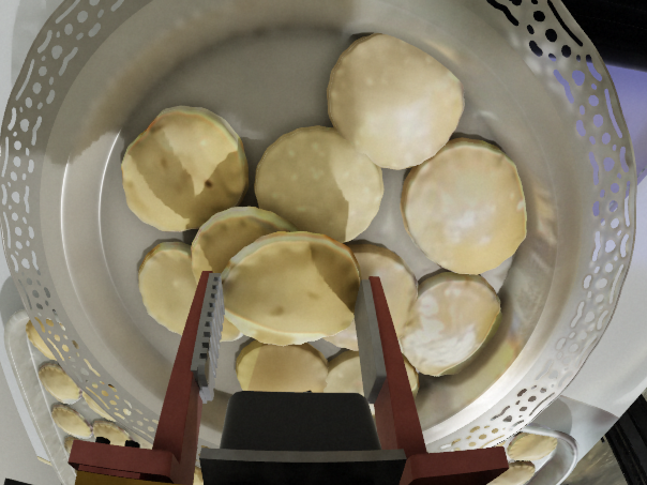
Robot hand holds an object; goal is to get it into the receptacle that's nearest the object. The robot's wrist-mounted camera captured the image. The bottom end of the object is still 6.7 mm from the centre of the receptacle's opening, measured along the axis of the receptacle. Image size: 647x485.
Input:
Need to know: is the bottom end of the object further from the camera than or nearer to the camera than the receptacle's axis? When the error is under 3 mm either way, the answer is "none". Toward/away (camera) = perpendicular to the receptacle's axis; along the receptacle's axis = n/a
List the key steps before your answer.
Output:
Leading end at (288, 293), receptacle at (289, 281)
Gap along the axis ≈ 6.7 mm
Pushed straight in, it lands at (290, 284)
Its miss has a component of 3.1 px further from the camera
Scale that way ≈ 2.2 px/mm
Offset = 3.1 / 2.2 = 1.4 mm
Final answer: none

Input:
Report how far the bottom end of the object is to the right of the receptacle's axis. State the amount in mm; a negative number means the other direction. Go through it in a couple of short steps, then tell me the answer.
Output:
Leading end at (288, 293), receptacle at (289, 281)
Gap along the axis ≈ 6.7 mm
Pushed straight in, it lands at (290, 284)
Its miss has a component of 2.0 px to the right
Scale that way ≈ 2.55 px/mm
Offset = 2.0 / 2.55 = 0.8 mm
Final answer: +0.8

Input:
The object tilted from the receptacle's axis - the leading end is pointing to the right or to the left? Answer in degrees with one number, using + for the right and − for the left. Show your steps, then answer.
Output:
Leading end at (288, 293)
10 mm back along its center line: (289, 308)
If it were straight, that would be at (285, 307)
The difference has a component of 3.7 px to the right
At about 2.79 px/mm, that's 3.7 / 2.79 = 1.3 mm
Its back end leans asin(1.3 / 10) = 7° that way, so its leading end points to the left
Final answer: -7

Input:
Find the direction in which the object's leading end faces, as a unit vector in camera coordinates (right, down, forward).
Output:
[-0.04, -0.56, 0.83]

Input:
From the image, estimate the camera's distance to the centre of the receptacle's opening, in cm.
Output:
15.4 cm
